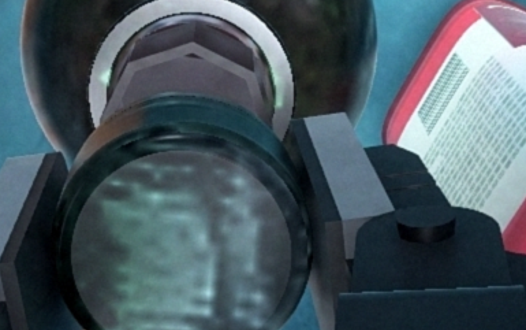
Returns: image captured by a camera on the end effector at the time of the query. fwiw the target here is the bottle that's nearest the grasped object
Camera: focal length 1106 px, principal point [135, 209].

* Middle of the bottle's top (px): [185, 128]
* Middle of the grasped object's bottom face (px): [182, 205]
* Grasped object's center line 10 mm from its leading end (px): [182, 231]
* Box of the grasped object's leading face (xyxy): [67, 90, 300, 313]
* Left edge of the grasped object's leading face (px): [66, 192]
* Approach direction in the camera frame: [0.08, -0.35, 0.93]
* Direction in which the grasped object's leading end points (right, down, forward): [0.05, -0.30, 0.95]
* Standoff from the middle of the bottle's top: 18 mm
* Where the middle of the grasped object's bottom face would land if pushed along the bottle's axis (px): [187, 160]
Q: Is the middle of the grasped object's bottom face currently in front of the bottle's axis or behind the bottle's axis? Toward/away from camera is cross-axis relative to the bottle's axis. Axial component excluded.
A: Behind
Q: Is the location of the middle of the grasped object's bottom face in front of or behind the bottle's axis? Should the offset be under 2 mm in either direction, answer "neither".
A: Behind
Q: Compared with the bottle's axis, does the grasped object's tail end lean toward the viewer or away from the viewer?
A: Toward
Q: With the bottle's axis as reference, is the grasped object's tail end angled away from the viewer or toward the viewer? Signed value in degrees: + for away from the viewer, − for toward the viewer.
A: -3
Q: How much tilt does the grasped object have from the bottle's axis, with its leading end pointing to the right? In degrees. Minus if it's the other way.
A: -1
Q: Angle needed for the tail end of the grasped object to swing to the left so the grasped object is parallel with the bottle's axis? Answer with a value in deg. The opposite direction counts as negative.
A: 1
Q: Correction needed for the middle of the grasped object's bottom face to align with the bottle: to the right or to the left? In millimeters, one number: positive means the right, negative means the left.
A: -1
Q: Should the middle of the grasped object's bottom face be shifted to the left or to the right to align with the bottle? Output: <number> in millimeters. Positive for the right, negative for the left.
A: -1
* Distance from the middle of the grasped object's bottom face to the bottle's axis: 5 mm
